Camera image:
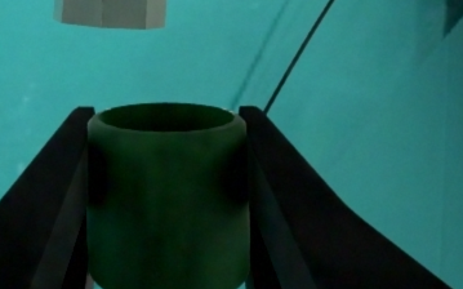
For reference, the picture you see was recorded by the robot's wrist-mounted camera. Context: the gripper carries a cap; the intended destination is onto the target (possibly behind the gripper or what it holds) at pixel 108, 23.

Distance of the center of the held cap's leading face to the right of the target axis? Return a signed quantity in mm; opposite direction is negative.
9.6

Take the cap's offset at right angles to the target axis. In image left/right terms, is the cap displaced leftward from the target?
No

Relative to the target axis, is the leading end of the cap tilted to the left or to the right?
left

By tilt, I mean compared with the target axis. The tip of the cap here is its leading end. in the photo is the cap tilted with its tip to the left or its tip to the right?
left

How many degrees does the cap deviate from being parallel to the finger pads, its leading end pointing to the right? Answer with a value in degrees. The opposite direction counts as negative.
0

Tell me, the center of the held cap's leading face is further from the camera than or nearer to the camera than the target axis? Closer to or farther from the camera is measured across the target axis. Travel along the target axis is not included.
nearer
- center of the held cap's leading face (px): (166,115)
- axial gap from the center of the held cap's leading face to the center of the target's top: 11.5 mm
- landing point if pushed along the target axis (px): (171,34)
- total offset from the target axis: 15.0 mm
